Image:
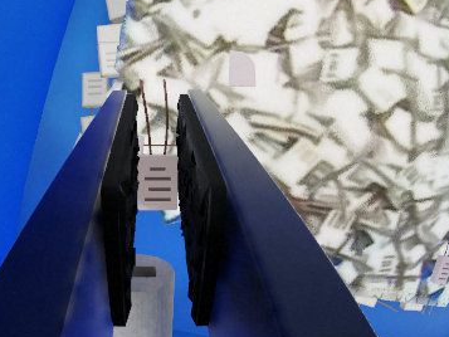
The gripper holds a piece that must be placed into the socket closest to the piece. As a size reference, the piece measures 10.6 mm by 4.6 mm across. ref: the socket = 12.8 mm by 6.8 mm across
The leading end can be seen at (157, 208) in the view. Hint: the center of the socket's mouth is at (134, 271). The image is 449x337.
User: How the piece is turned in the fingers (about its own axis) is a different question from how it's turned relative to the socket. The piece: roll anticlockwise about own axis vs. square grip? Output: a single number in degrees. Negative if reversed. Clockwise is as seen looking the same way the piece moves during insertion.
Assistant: -2
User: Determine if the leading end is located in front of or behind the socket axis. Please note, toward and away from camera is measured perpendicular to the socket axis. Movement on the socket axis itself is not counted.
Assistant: in front
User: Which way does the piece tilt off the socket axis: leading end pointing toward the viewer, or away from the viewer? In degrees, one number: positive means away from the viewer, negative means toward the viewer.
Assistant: -1
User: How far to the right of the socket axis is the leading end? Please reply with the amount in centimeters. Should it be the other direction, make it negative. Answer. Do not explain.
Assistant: 0.7
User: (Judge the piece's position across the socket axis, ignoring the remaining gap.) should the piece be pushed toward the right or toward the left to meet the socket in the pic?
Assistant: toward the left
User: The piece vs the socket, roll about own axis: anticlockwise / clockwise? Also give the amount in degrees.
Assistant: 1° clockwise
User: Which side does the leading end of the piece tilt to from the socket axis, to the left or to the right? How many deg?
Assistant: 0°
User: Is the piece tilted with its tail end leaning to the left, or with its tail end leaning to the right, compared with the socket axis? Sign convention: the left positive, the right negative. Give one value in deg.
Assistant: 0
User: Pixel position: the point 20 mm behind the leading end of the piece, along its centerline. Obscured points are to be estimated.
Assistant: (157, 134)
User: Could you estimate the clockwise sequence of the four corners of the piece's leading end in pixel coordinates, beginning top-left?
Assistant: (138, 205), (177, 205), (177, 211), (137, 210)
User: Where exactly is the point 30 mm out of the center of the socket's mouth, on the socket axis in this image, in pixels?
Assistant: (133, 173)
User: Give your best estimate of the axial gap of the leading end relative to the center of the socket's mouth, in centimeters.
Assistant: 2.1
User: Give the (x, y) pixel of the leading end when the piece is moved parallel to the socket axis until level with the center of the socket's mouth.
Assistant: (157, 275)
